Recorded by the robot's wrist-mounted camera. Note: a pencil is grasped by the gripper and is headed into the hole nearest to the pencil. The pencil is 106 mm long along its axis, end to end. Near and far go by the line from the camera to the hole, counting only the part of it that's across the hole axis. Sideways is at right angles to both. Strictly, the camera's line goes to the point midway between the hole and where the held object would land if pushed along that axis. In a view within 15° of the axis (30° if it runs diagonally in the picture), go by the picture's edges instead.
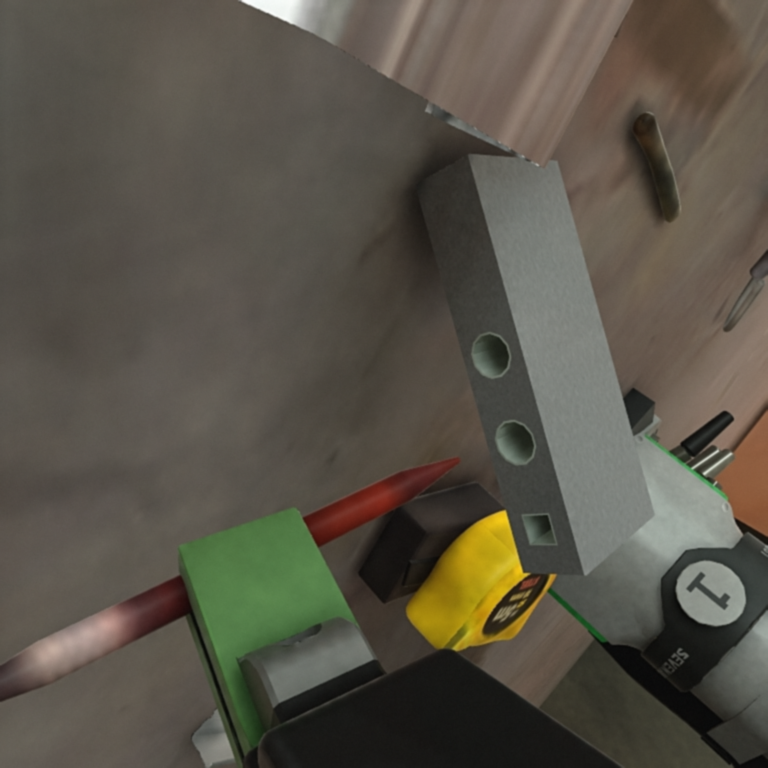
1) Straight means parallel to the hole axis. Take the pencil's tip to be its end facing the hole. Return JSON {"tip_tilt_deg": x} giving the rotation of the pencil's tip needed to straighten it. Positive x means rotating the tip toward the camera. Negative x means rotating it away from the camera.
{"tip_tilt_deg": -11}
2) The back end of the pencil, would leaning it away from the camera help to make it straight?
No
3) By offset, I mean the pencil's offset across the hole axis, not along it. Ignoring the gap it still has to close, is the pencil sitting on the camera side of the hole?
No
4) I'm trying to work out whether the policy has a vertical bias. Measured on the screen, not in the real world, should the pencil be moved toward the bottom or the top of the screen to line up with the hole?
Bottom
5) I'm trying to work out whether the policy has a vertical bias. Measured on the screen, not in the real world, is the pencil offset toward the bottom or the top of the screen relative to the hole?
Top
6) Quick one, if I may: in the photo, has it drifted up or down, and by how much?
Up, 2 mm
